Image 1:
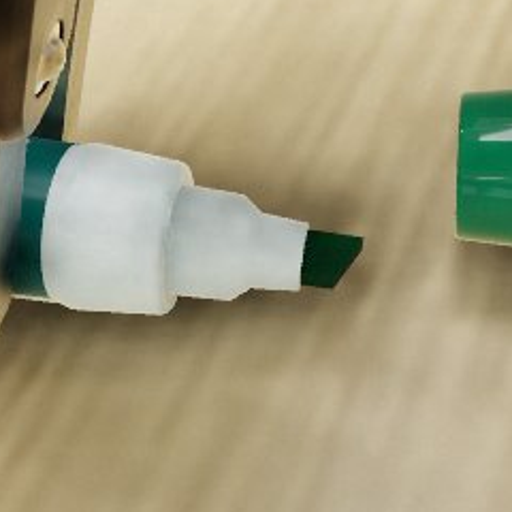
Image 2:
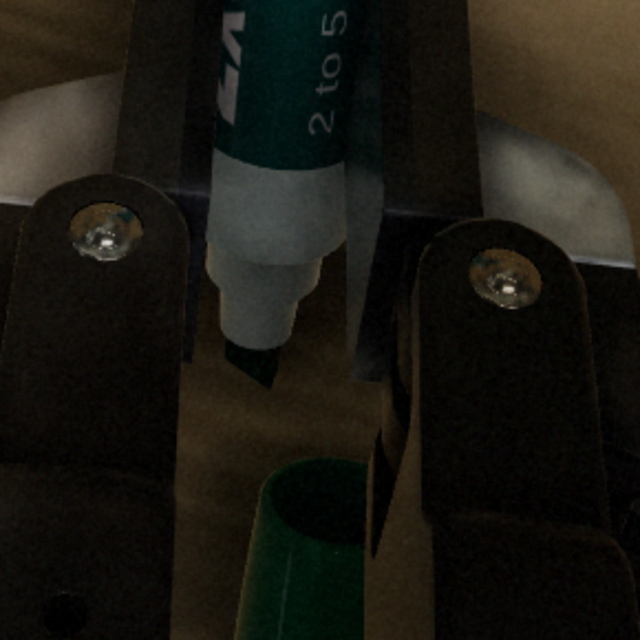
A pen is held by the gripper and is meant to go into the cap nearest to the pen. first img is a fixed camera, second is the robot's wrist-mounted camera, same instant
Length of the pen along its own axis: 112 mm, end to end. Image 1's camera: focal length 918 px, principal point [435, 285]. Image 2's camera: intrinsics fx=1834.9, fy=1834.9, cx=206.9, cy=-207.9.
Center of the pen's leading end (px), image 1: [361, 256]
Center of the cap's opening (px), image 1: [457, 165]
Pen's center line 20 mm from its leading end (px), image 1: [171, 229]
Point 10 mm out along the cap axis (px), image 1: [364, 162]
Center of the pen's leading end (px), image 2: [259, 376]
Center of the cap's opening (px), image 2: [338, 500]
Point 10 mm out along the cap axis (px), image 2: [346, 411]
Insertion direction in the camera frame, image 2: [-0.07, 0.97, 0.24]
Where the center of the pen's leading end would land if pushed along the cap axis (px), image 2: [252, 461]
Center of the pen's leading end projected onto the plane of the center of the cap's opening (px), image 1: [453, 260]
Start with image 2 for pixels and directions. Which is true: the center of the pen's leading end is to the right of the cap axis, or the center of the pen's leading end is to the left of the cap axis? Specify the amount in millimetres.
9 mm left
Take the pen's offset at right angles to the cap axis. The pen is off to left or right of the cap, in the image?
Left
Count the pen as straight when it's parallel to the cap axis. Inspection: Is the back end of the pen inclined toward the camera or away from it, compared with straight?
The back end is inclined 8° toward the camera.
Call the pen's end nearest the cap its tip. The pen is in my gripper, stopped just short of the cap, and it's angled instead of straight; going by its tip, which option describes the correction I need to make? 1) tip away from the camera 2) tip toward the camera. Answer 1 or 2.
2
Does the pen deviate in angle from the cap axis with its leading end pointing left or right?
Left
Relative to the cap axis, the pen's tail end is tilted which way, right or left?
Right
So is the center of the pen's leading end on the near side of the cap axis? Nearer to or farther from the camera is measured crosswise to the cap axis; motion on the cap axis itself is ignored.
No
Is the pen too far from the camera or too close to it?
Too far from the camera, by 5 mm.
